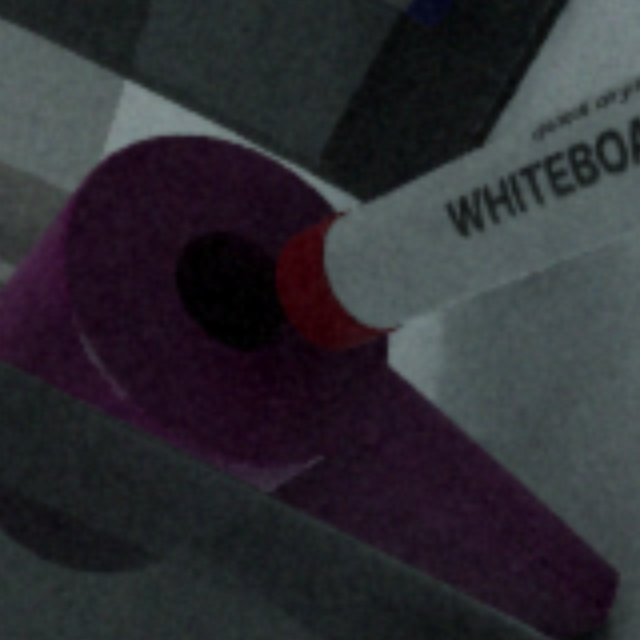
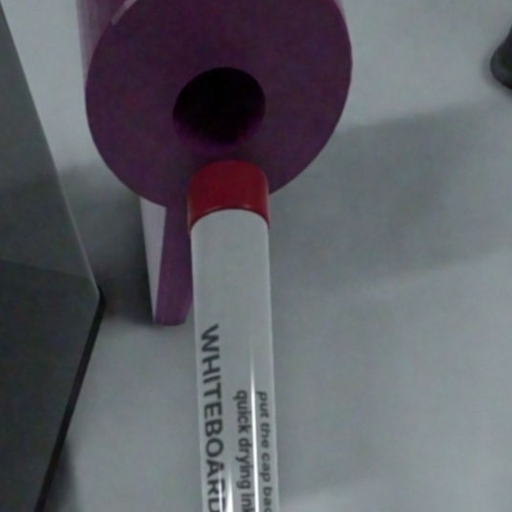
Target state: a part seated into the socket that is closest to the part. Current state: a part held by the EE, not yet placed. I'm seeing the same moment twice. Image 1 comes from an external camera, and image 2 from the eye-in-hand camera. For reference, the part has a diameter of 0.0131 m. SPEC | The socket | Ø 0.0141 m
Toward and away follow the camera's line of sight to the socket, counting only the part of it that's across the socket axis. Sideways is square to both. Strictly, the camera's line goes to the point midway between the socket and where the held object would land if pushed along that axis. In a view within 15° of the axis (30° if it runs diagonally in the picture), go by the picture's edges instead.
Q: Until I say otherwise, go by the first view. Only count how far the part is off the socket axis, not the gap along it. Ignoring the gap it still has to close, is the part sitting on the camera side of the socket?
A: No

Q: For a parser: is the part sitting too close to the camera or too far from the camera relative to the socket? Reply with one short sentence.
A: It is too far from the camera.

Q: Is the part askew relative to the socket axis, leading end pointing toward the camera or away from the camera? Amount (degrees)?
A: 0 degrees
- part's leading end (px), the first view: [323, 291]
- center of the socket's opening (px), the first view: [236, 289]
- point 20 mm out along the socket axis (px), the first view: [336, 197]
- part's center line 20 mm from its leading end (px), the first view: [459, 230]
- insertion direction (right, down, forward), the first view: [-0.42, 0.28, 0.87]
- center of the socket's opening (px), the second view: [218, 114]
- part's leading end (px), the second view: [227, 186]
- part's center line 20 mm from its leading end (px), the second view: [232, 309]
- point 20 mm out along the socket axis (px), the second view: [235, 231]
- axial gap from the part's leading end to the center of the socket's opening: 6 mm
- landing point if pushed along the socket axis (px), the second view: [222, 154]
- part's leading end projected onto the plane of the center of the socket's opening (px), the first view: [294, 315]

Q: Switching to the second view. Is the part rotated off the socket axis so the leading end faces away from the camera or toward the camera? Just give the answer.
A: toward
